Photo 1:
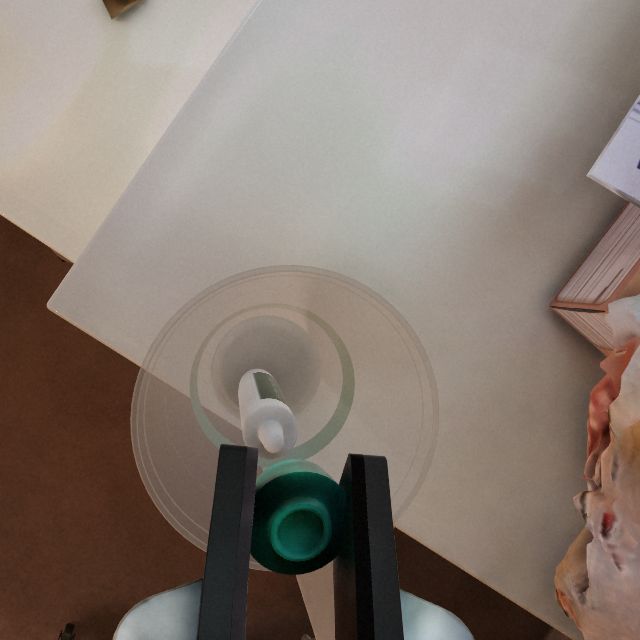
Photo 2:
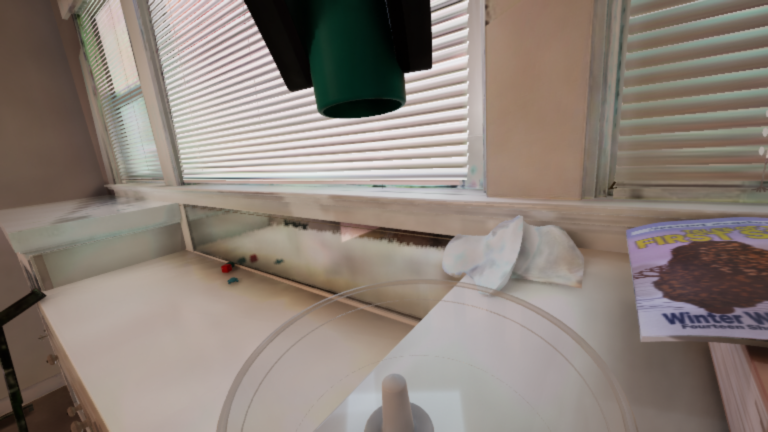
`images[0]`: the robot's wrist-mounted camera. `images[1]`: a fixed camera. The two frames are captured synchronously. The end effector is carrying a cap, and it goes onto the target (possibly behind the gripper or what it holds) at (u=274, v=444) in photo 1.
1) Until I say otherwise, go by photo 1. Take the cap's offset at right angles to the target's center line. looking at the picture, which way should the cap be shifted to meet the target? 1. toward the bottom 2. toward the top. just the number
1
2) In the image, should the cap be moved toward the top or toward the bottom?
Bottom
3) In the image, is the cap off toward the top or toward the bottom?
Top
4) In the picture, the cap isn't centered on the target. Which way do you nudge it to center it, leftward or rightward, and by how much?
Rightward, 1.2 mm
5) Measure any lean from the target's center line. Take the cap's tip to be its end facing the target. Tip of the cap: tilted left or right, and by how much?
Right by 2.1°
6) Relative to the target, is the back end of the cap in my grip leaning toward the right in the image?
No
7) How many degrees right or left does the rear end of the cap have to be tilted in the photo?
2.1° right.
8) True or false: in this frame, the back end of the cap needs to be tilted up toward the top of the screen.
False
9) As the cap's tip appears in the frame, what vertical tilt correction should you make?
Tip tilted up
